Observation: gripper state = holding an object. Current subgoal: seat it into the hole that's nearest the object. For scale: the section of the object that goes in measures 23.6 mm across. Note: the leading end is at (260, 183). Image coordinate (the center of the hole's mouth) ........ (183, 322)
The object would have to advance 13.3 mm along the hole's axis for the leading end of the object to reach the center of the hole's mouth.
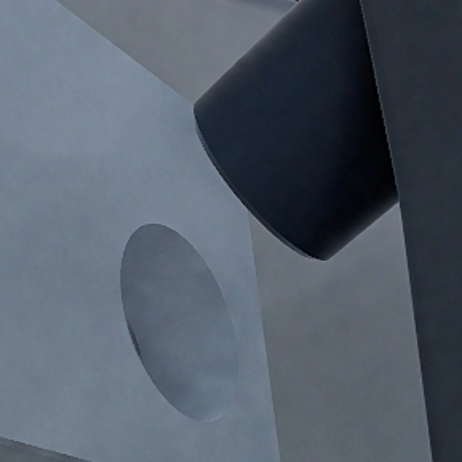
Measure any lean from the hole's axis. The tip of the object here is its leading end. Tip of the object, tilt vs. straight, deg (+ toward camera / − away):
7°

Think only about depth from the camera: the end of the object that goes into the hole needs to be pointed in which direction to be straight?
Away from the camera

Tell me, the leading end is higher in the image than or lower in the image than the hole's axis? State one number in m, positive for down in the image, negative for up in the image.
-0.0117

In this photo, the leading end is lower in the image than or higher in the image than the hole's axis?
Higher

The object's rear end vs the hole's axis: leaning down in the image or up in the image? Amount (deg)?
Up, 19°

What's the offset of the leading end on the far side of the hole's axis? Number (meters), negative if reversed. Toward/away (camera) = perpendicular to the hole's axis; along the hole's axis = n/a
0.0050

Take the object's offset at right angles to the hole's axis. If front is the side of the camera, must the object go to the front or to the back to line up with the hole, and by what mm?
To the front, 5.0 mm.
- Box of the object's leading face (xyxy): [188, 103, 327, 264]
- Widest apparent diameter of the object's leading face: 206 px
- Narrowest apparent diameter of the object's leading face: 52 px
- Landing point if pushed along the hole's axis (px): (166, 223)
